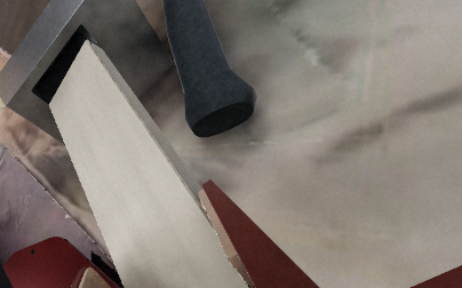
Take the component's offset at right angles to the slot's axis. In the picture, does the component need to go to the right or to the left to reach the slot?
It needs to go to the left.

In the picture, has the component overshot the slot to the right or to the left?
It has overshot to the right.

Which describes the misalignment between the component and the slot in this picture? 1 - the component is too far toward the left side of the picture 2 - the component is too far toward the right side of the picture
2

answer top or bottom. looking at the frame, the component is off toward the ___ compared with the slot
bottom

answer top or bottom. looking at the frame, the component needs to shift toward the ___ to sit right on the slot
top

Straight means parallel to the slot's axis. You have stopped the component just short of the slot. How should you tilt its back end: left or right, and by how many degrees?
Right, 6°

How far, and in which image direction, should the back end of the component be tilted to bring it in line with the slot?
6° to the right

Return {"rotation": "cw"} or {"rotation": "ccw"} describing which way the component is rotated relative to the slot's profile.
{"rotation": "ccw"}

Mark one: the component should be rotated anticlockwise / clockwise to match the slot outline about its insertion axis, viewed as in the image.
clockwise

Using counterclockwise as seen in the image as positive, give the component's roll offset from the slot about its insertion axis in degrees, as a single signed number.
15

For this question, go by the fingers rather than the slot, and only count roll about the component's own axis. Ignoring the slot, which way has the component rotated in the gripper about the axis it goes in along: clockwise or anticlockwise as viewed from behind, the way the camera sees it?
anticlockwise

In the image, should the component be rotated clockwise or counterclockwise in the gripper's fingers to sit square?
clockwise

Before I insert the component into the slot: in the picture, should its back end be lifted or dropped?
Lifted
